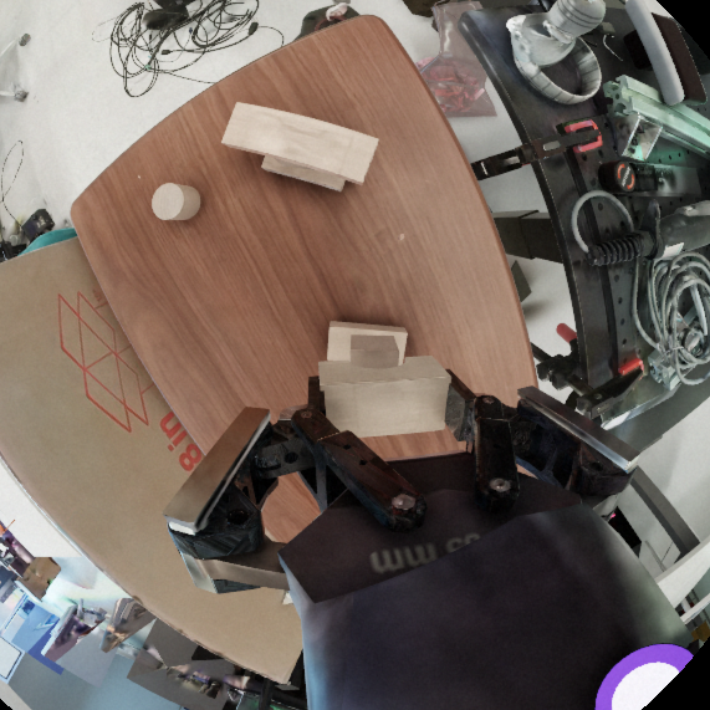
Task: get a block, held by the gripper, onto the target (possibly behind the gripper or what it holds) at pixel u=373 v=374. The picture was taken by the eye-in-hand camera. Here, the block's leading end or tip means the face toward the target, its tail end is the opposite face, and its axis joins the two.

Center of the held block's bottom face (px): (376,383)
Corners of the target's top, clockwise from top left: (349,349), (400,351), (396,396), (348,395)
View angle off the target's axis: 25.3°
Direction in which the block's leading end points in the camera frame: [-0.04, -0.31, 0.95]
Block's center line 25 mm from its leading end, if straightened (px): (379,407)
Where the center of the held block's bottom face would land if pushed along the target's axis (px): (374,368)
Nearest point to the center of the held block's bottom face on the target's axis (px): (375,389)
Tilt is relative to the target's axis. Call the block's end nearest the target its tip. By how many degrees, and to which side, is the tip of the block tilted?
7.3° to the left
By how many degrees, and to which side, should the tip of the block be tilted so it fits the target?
7.3° to the right
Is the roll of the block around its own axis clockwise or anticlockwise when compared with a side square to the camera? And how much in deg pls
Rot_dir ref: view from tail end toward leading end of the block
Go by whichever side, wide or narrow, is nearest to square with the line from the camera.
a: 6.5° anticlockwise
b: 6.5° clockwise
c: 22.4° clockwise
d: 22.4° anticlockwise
c
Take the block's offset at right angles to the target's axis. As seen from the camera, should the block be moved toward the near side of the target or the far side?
far
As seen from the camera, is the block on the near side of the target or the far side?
near
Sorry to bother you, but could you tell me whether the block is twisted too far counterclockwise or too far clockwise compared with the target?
Counterclockwise
